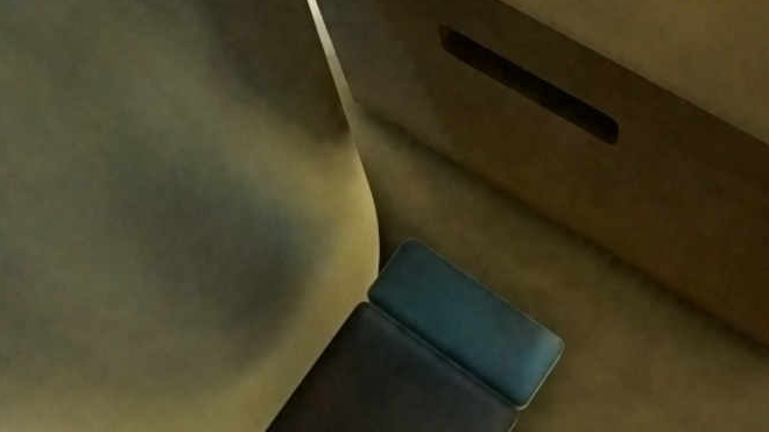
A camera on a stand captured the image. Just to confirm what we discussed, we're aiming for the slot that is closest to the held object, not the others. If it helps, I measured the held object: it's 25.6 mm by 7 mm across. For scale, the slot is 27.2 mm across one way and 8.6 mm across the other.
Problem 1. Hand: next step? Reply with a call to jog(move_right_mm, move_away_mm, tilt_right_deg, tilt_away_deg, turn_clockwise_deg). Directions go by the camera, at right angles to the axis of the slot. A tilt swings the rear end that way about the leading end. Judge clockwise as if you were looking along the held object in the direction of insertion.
jog(-11.2, -14.4, 1, 0, -6)
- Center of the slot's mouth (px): (525, 83)
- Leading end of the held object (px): (486, 290)
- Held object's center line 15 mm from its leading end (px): (422, 382)
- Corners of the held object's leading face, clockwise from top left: (408, 230), (569, 341), (564, 350), (410, 243)
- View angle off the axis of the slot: 70°
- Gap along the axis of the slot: 22 mm
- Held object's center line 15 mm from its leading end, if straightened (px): (423, 383)
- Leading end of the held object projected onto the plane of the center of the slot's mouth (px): (574, 159)
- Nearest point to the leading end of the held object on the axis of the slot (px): (428, 222)
